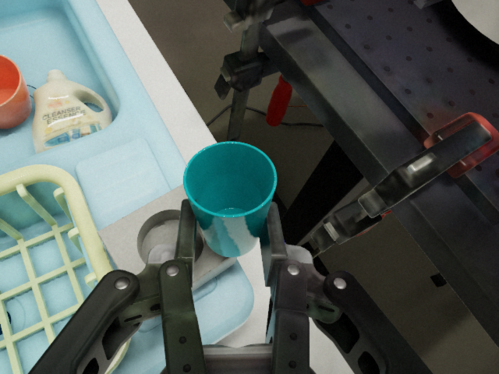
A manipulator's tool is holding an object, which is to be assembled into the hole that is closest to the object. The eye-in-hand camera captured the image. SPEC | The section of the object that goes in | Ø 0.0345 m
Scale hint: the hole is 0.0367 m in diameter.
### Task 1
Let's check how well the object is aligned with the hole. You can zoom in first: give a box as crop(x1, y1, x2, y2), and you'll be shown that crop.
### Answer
crop(80, 74, 380, 374)
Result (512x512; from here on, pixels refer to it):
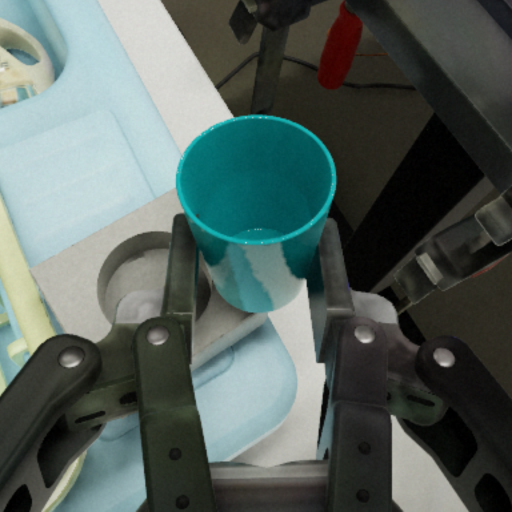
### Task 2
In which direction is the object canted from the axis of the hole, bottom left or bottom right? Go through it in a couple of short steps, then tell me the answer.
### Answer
Bottom at [259, 270]
50 mm back along its center line: [256, 181]
If it were straight, that would be at [277, 211]
The difference has a component of 20.2 px left
At about 3.9 px/mm, that's 20.2 / 3.9 = 5.2 mm
Its top leans asin(5.2 / 50) = 6° that way, so its bottom points right
=> right
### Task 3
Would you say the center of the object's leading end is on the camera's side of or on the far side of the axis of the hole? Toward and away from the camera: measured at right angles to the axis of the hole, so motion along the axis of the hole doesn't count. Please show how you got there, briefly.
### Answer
Bottom at [259, 270], hole at [155, 283]
Gap along the axis ≈ 5.1 mm
Pushed straight in, it lands at [258, 274]
Its miss has a component of 11.4 px away from the camera
Scale that way ≈ 2.94 px/mm
Offset = 11.4 / 2.94 = 3.9 mm
=> far side
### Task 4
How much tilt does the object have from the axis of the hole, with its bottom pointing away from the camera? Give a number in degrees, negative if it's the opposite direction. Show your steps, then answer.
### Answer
If it were straight, the object would be seen about 18° from end-on
It's seen about 27° from end-on
Its top leans 27 - 18 = 9° away from the camera, so its bottom points towards the camera
=> -9
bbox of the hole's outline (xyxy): [96, 231, 212, 340]
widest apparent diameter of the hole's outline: 117 px
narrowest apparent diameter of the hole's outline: 108 px
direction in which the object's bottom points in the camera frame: [-0.02, 0.56, 0.83]
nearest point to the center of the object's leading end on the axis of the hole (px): [154, 279]
